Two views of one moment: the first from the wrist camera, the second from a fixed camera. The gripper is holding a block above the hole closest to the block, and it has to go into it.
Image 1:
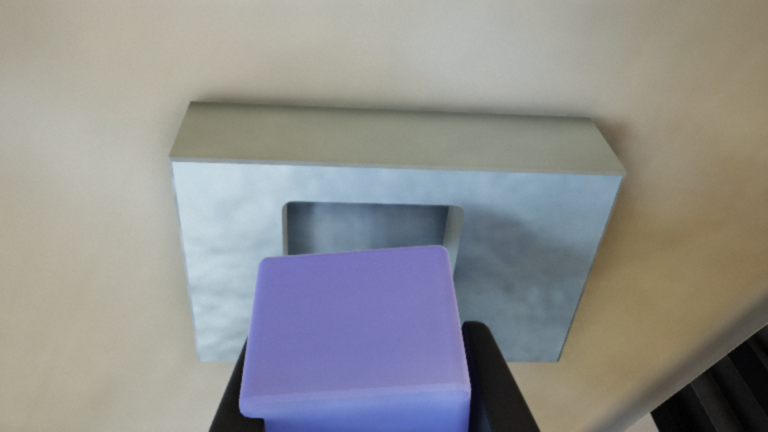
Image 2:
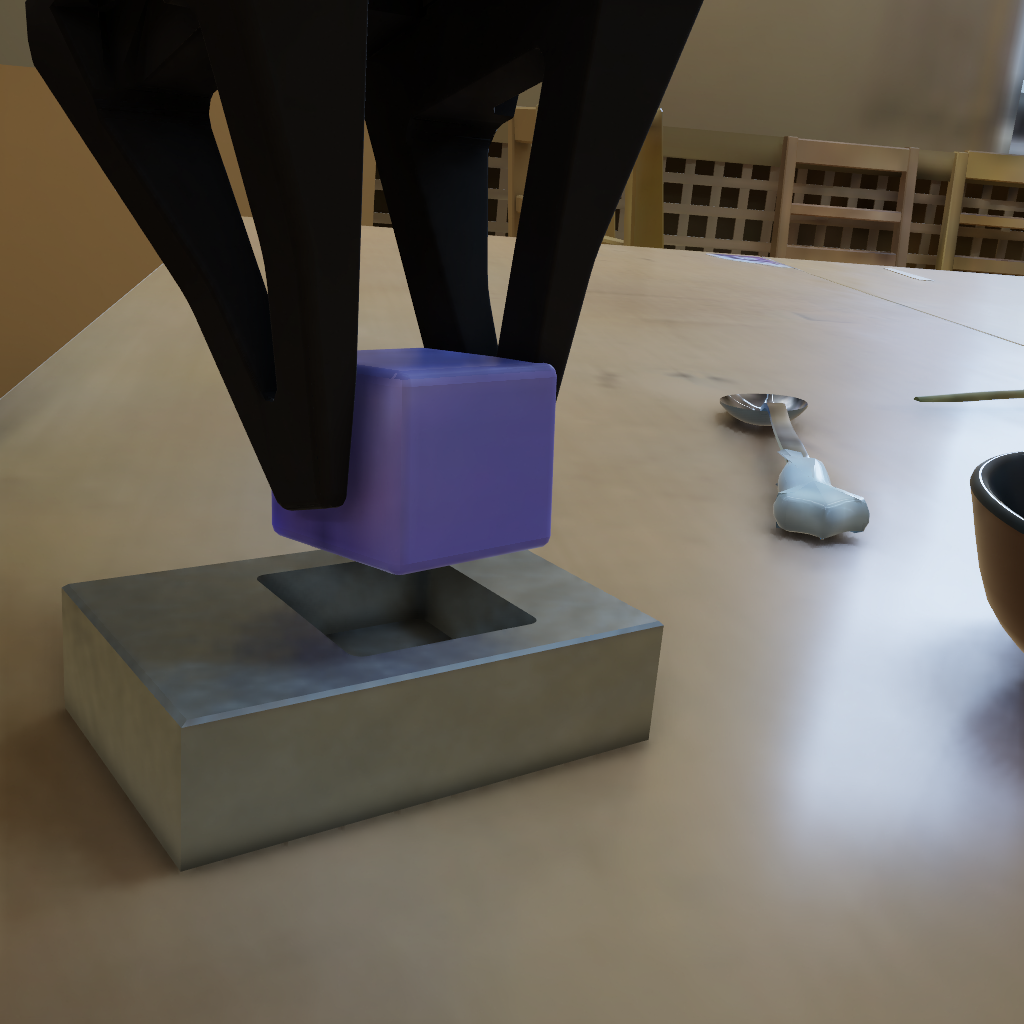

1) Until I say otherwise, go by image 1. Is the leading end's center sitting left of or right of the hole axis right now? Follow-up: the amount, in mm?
1.8 mm left
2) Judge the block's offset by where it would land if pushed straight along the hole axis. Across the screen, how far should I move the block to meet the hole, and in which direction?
1.8 mm to the right
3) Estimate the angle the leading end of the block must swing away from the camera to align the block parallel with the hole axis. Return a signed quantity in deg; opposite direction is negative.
6
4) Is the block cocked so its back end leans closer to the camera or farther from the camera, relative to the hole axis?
Farther
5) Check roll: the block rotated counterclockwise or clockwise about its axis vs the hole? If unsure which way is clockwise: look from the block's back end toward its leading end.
Counterclockwise
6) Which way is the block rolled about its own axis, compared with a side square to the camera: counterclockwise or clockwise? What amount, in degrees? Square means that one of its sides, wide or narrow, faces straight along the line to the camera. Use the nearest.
4 degrees counterclockwise
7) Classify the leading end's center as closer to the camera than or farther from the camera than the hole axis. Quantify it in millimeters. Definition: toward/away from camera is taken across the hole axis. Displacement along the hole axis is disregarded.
0.6 mm closer
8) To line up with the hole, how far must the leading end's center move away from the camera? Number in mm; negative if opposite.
0.6
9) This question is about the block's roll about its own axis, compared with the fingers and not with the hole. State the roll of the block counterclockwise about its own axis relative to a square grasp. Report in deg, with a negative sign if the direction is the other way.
8
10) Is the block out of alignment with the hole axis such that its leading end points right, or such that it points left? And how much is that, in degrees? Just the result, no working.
1 degree right
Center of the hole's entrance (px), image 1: (369, 276)
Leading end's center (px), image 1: (360, 309)
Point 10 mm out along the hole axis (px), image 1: (371, 317)
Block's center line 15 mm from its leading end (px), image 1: (361, 389)
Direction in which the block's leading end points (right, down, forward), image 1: [-0.04, -0.68, 0.73]
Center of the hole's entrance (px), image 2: (394, 598)
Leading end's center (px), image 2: (410, 541)
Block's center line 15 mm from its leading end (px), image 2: (411, 437)
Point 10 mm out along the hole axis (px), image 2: (398, 533)
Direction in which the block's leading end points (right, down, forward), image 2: [-0.03, 0.98, 0.21]
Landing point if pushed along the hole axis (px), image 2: (406, 597)
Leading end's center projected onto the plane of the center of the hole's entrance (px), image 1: (358, 274)
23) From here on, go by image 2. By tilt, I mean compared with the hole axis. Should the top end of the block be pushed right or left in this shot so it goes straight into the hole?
Right.
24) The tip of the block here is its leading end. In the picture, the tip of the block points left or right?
right
